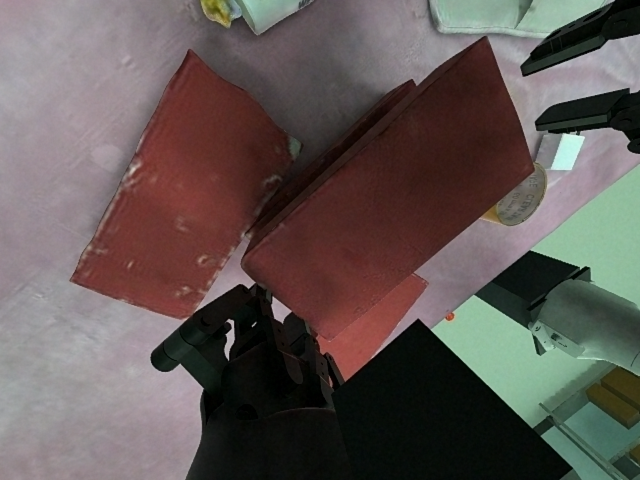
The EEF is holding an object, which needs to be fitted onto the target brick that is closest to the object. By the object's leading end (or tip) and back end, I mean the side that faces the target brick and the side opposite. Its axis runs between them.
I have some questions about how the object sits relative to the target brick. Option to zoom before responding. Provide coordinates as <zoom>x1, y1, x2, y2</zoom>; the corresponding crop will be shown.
<zoom>170, 0, 550, 380</zoom>
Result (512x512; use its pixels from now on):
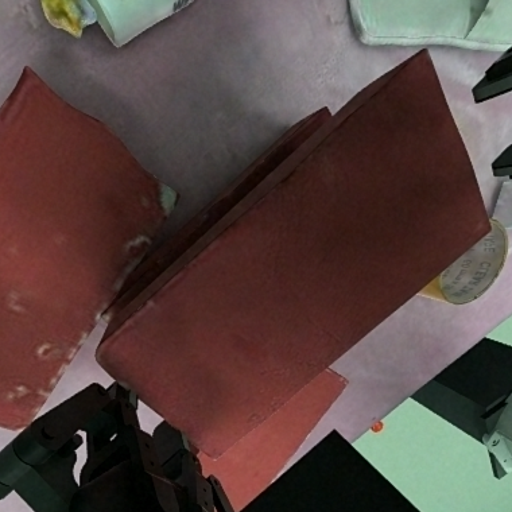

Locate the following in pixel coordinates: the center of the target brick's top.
(251, 268)

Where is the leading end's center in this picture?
(271, 274)

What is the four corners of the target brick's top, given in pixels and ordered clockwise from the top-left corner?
(93, 313), (329, 100), (385, 229), (190, 398)

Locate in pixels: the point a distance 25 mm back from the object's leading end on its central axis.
(285, 280)

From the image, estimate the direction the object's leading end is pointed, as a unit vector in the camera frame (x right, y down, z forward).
[-0.18, -0.32, 0.93]

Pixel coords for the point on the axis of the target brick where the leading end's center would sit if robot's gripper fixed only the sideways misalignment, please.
(264, 273)

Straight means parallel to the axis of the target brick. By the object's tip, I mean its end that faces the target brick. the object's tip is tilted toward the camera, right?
no

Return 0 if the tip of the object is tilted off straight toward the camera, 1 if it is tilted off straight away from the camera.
1

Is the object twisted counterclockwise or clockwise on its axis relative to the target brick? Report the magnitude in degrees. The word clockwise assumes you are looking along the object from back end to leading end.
1 degree counterclockwise

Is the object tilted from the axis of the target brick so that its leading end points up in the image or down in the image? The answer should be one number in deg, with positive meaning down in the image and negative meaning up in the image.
0

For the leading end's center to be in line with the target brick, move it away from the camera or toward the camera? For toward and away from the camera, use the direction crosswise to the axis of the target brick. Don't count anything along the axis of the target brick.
Toward

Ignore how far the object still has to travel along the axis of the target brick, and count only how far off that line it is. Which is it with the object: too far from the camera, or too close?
Too far from the camera, 5.7 mm.
